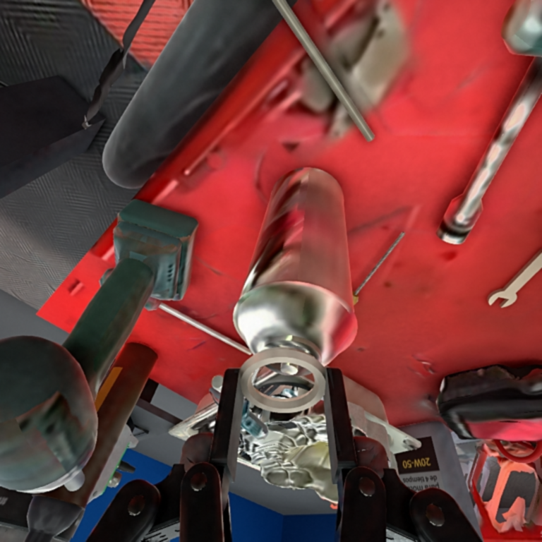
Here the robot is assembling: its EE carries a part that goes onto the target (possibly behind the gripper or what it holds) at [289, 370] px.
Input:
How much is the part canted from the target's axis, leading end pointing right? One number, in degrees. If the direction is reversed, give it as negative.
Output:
-5

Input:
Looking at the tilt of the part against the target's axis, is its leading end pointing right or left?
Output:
left

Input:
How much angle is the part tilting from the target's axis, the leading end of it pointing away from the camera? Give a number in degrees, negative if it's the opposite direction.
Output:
9

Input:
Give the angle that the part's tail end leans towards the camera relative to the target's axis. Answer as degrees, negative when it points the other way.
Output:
9
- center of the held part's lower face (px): [283, 376]
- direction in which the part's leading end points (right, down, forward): [0.05, -0.52, 0.85]
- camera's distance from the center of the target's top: 14.7 cm
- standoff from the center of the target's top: 3.6 mm
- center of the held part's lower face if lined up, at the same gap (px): [288, 377]
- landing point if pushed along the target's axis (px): [283, 369]
